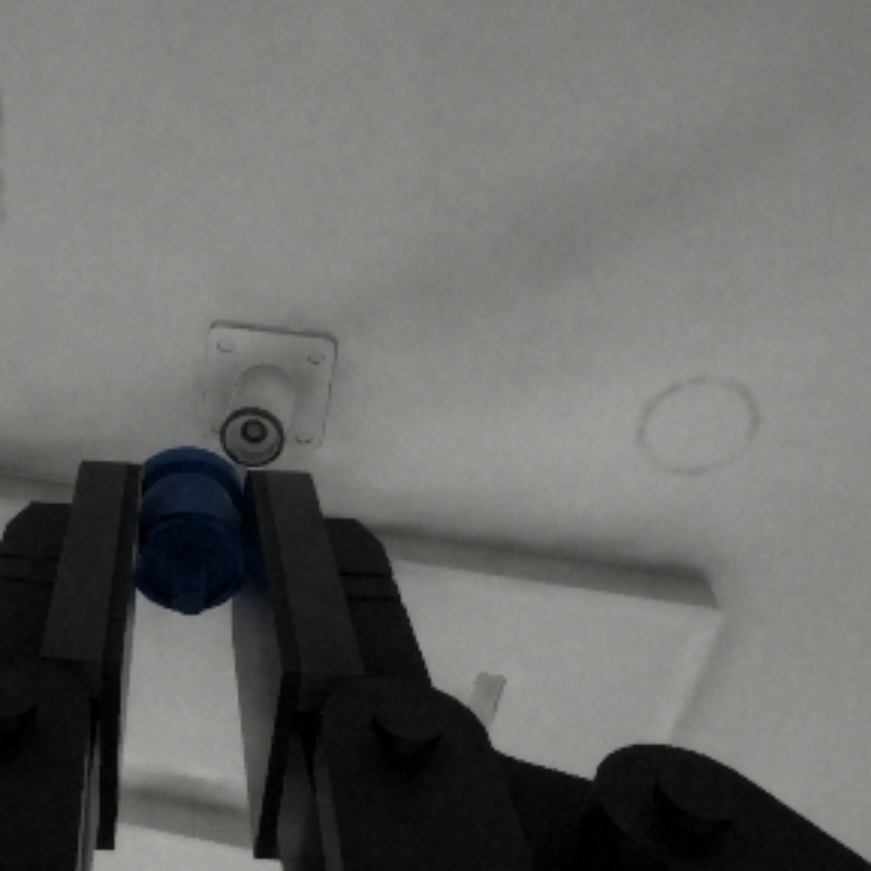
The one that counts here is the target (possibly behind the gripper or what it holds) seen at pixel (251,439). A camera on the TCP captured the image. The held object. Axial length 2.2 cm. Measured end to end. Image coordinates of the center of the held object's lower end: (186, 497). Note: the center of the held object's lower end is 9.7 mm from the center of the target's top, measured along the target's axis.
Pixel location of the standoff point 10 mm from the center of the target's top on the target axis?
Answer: (241, 475)

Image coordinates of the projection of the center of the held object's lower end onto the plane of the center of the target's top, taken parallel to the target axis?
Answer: (199, 461)

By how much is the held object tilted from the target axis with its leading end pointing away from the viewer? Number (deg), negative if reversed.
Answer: +3

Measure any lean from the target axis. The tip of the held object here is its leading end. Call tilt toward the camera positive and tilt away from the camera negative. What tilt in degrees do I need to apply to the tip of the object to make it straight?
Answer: +3°

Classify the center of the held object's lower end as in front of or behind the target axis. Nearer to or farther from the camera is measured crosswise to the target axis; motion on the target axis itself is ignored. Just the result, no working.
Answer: behind

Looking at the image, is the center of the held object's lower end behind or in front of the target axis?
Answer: behind

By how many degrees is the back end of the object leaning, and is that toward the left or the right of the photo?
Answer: 10°, toward the right.

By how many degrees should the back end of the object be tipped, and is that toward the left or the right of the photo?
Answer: 10°, toward the left.

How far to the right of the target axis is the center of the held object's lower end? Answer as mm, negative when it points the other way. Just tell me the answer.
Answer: -6

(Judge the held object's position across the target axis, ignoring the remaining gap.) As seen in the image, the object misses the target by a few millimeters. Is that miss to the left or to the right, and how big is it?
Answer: To the left, 6 mm
